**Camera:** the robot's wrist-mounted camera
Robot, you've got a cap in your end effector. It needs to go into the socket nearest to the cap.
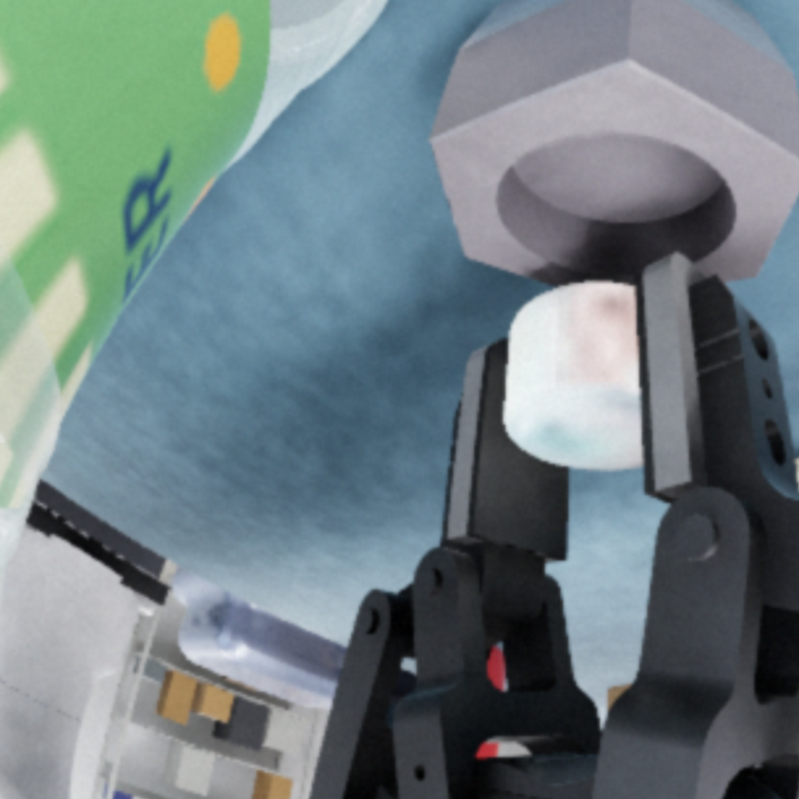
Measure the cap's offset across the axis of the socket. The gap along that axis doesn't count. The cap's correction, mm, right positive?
1.0 mm

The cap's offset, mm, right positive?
-1.0 mm

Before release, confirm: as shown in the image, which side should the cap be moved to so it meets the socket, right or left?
Right

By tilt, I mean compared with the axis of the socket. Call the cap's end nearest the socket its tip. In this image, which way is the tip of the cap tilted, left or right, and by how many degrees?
Left, 2 degrees

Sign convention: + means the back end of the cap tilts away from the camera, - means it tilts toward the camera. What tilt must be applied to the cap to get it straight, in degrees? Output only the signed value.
+10

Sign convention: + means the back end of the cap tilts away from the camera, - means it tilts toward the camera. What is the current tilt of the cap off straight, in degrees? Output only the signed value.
-10

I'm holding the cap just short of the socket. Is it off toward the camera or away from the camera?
It's off away from the camera.

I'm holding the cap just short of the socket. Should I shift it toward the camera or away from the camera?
I should shift it toward the camera.

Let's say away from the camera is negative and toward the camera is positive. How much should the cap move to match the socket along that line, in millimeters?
+23.9 mm
